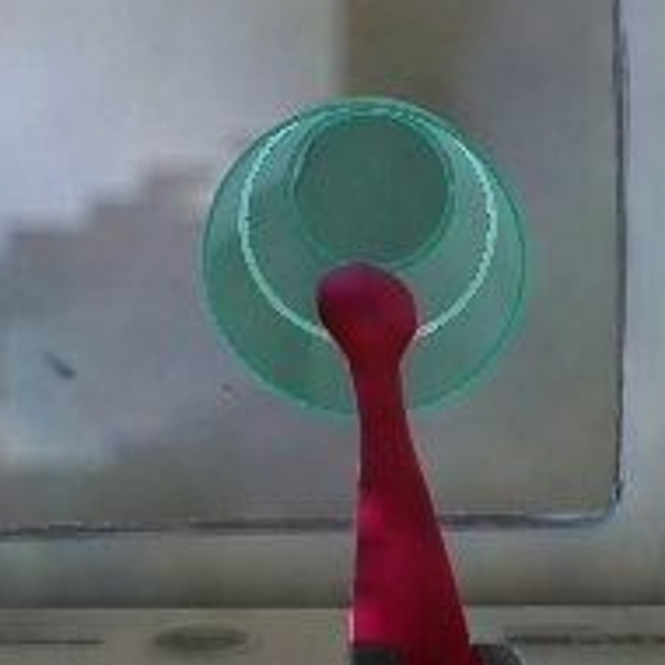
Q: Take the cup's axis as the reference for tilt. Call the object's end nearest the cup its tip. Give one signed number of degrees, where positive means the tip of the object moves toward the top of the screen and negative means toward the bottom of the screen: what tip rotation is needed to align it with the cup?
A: -14
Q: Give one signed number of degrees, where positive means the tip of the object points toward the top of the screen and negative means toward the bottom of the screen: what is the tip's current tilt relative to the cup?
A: 14
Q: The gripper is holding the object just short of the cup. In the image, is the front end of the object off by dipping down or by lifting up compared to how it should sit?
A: up
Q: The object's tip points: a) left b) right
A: a
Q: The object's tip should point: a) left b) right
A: b
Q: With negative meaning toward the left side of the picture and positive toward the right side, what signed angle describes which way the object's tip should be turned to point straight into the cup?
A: +5°
